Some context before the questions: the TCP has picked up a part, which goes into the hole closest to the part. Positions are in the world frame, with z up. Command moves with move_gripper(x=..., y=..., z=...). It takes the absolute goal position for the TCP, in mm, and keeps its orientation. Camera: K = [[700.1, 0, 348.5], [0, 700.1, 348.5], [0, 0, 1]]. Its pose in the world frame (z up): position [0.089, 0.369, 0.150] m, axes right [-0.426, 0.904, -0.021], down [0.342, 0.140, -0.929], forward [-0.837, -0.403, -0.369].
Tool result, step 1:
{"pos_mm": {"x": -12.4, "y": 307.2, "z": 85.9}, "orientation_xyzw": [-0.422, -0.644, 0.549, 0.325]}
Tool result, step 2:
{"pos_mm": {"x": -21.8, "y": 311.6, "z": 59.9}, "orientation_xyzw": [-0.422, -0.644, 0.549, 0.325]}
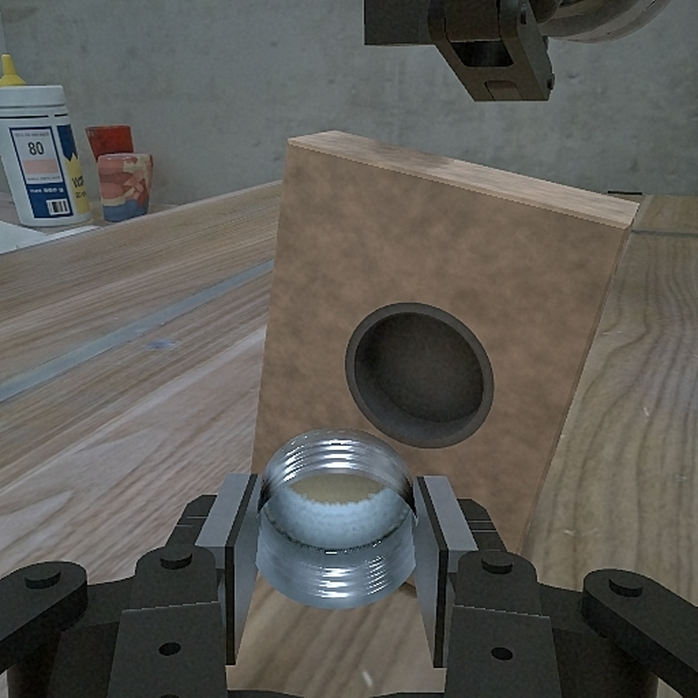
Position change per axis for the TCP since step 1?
{"x": -9.4, "y": 4.4, "z": -26.0}
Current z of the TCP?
59.9 mm
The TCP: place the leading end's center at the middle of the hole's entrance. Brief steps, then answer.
Now at {"x": -21.8, "y": 311.6, "z": 59.9}
Move by {"x": -37.9, "y": 5.3, "z": 13.9}
x: -21.8 - 37.9 = -59.7
y: 311.6 + 5.3 = 316.9
z: 59.9 + 13.9 = 73.8
Answer: move_gripper(x=-59.7, y=316.9, z=73.8)
